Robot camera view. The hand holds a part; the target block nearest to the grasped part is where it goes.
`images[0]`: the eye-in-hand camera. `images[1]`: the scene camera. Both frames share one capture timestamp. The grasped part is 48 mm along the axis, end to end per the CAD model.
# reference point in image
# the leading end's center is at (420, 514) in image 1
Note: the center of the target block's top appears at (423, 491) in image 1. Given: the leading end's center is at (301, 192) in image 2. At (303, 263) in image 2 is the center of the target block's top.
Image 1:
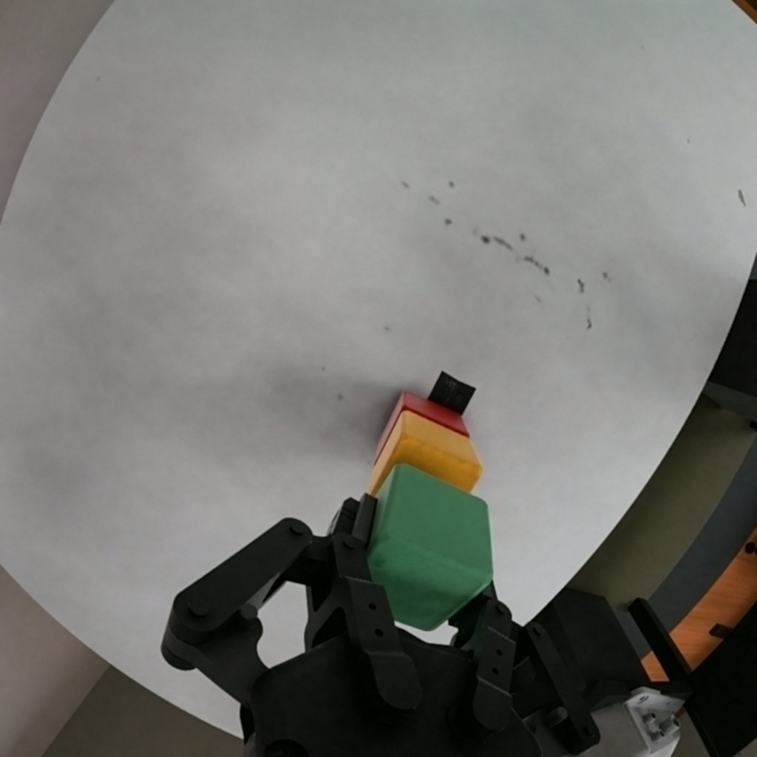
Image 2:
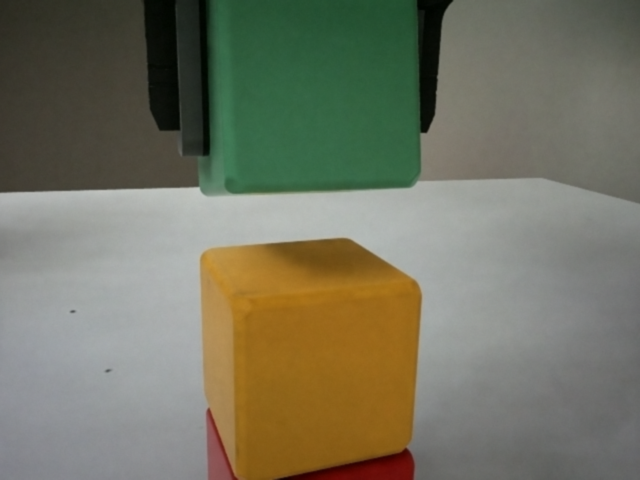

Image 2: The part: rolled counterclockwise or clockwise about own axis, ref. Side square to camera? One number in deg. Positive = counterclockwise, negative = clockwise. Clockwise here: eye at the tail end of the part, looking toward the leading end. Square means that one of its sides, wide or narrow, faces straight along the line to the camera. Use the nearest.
16.7
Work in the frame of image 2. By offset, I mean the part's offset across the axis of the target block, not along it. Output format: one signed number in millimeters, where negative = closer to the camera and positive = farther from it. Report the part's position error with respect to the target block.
3.5
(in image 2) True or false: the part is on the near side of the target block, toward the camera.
False
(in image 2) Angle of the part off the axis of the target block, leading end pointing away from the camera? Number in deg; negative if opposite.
-11.2
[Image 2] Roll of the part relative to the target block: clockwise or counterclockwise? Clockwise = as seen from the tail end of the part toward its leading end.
Clockwise
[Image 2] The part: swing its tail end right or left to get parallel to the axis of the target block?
Right
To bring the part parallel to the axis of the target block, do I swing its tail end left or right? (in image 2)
Right
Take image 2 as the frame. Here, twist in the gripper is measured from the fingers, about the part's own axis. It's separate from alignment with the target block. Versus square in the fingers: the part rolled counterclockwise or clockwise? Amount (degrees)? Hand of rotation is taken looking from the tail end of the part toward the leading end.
2.3° counterclockwise
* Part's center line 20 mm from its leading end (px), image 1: (416, 543)
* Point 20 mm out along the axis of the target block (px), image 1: (424, 510)
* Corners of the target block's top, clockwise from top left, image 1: (402, 434), (484, 470), (441, 539), (364, 508)
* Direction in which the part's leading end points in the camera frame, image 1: [0.17, -0.36, 0.92]
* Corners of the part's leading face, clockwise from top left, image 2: (199, 197), (228, 194), (424, 187), (351, 191)
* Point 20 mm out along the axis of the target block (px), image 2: (304, 188)
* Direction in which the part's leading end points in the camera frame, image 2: [0.04, 1.00, 0.07]
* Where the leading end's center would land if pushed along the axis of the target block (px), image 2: (300, 259)
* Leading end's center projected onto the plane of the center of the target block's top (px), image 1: (419, 496)
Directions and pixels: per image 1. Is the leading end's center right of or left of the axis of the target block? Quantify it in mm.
2.2 mm left
